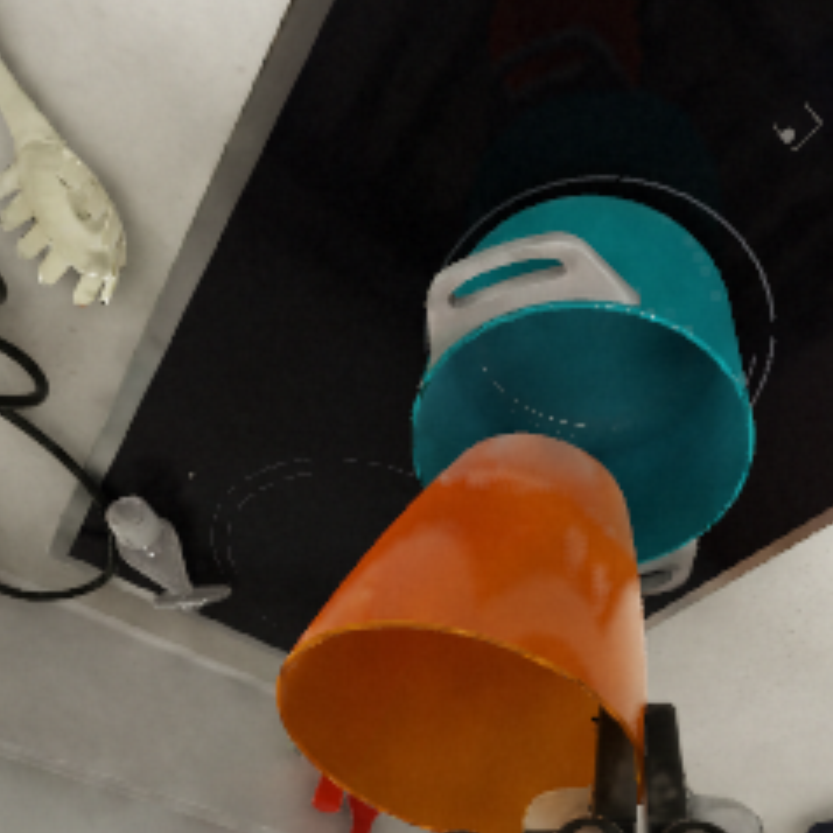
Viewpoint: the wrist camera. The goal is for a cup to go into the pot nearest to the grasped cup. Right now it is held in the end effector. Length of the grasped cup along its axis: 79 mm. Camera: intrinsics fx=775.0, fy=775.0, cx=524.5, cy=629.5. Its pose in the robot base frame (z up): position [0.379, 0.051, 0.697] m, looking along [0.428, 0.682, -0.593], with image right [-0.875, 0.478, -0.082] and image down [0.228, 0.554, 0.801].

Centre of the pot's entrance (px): [578, 460]
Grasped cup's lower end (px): [535, 511]
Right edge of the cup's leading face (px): [628, 527]
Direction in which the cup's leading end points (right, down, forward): [0.22, -0.73, 0.65]
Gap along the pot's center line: 50 mm
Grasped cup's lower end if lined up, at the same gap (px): [571, 573]
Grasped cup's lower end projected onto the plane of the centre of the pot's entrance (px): [547, 396]
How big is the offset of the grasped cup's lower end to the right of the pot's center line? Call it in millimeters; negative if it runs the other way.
-11
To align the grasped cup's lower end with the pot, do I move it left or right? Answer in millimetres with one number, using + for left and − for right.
-11
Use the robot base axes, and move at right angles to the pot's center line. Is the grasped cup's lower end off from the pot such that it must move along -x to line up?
No
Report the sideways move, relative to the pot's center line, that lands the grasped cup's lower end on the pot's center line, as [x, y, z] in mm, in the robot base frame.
[2.3, 27.0, 0.0]
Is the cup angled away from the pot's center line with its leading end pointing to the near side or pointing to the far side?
Far side
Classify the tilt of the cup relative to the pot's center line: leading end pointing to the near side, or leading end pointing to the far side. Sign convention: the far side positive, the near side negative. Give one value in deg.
5
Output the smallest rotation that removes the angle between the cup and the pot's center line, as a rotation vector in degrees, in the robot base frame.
[-8, -5, 0]
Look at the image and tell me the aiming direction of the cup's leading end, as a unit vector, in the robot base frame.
[-0.08, 0.14, -0.99]
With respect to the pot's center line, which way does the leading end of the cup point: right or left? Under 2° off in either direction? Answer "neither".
Right
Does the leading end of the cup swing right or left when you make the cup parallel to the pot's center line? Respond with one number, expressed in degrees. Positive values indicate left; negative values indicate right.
8
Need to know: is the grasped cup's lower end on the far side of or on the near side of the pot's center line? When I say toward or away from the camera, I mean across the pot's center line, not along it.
Near side
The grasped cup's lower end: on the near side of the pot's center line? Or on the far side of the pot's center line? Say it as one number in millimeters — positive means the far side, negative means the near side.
-24
